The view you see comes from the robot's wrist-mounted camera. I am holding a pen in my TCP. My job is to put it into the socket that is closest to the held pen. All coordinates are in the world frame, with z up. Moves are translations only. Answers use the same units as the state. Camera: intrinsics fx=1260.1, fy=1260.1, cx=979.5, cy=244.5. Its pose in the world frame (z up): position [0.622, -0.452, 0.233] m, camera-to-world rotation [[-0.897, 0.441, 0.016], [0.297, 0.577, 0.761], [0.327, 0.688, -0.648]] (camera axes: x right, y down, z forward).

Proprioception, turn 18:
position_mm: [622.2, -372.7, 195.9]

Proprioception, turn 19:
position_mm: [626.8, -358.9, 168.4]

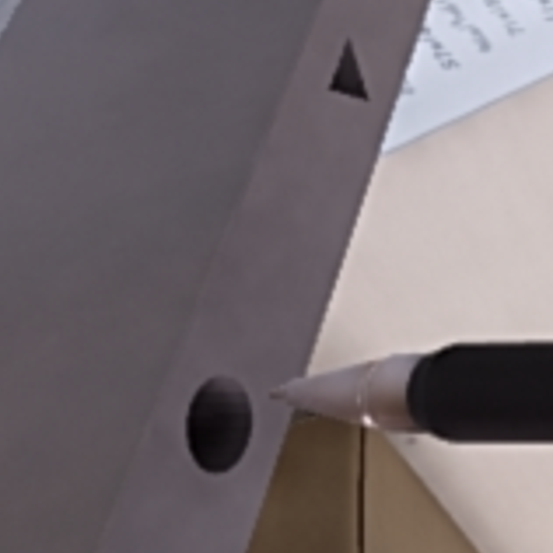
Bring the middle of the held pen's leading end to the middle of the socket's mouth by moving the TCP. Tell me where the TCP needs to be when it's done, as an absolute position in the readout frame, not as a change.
[638.0, -353.7, 163.2]
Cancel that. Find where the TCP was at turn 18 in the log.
[622.2, -372.7, 195.9]
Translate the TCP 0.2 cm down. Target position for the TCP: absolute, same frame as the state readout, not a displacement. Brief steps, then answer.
Now at [626.8, -358.9, 168.4]
Move by [0.0, 0.0, -2.0]
x: 626.8 + 0.0 = 626.8
y: -358.9 + 0.0 = -358.9
z: 168.4 - 2.0 = 166.4
Answer: [626.8, -358.9, 166.4]
